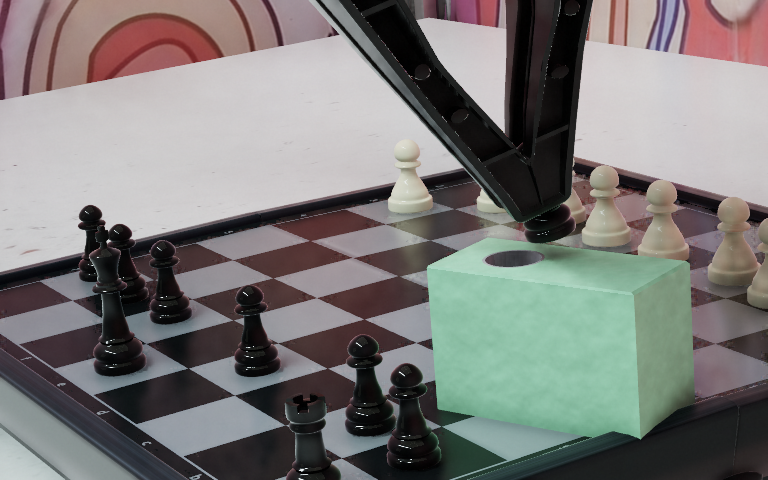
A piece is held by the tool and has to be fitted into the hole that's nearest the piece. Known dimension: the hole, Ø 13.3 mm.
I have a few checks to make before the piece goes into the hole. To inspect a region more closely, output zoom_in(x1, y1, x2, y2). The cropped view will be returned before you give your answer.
zoom_in(490, 110, 710, 330)
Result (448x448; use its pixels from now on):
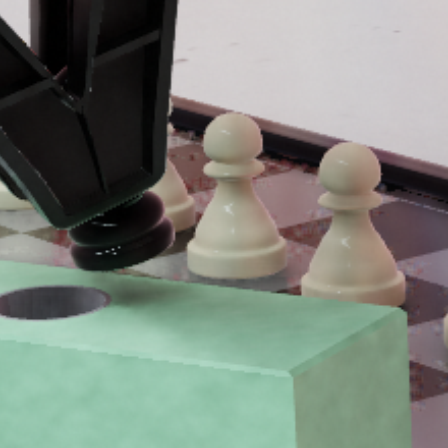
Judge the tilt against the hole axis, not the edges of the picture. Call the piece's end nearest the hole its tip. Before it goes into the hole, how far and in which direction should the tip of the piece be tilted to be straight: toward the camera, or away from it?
4° toward the camera
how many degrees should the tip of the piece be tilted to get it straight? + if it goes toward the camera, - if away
+4°
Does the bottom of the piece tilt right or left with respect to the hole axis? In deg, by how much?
right, 12°
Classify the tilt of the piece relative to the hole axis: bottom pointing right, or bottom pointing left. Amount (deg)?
right, 12°
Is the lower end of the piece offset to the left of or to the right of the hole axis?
right
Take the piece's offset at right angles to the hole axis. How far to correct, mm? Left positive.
9.2 mm
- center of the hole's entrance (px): [47, 302]
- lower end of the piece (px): [124, 251]
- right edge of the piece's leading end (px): [176, 238]
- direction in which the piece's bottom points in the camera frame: [0.28, 0.90, 0.32]
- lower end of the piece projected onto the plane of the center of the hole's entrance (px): [127, 297]
